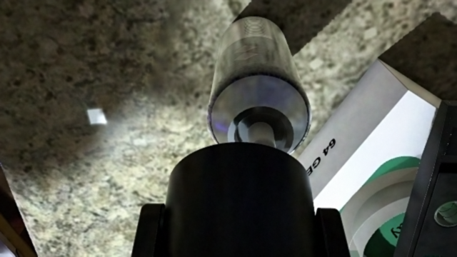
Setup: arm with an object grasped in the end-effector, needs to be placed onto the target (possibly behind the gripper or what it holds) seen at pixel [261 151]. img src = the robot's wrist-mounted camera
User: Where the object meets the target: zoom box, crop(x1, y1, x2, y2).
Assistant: crop(130, 47, 340, 257)
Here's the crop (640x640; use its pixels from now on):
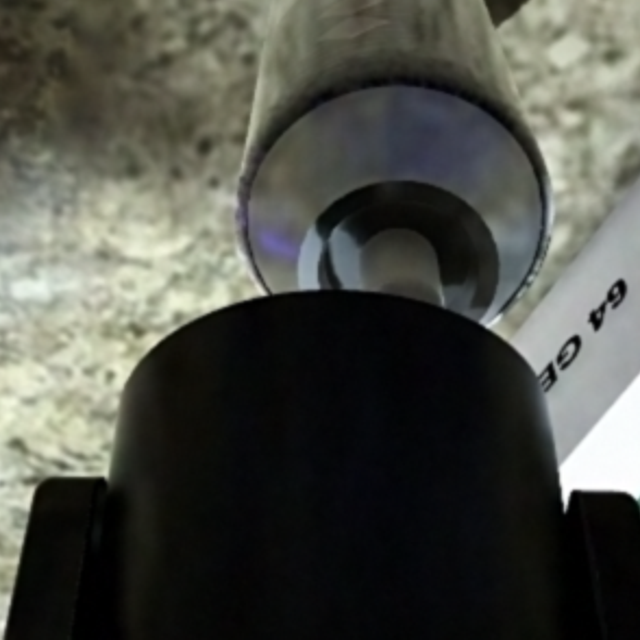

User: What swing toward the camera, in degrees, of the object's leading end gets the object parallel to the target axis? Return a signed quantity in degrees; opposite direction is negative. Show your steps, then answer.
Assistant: Leading end at (332, 432)
20 mm back along its center line: (332, 582)
If it were straight, that would be at (331, 541)
The difference has a component of 48.2 px away from the camera
At about 7.37 px/mm, that's 48.2 / 7.37 = 6.5 mm
Its tail end leans asin(6.5 / 20) = 19° that way, so its leading end points toward the camera
=> -19

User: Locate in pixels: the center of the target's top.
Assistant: (402, 319)

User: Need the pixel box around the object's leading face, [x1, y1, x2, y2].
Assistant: [118, 286, 549, 547]

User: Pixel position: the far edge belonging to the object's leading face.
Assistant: (342, 547)

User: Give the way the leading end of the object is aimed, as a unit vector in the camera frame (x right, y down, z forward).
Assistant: [0.02, -0.71, 0.70]

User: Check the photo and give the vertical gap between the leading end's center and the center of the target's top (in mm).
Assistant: 27.5 mm

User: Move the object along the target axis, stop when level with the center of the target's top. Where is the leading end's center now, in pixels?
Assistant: (333, 319)
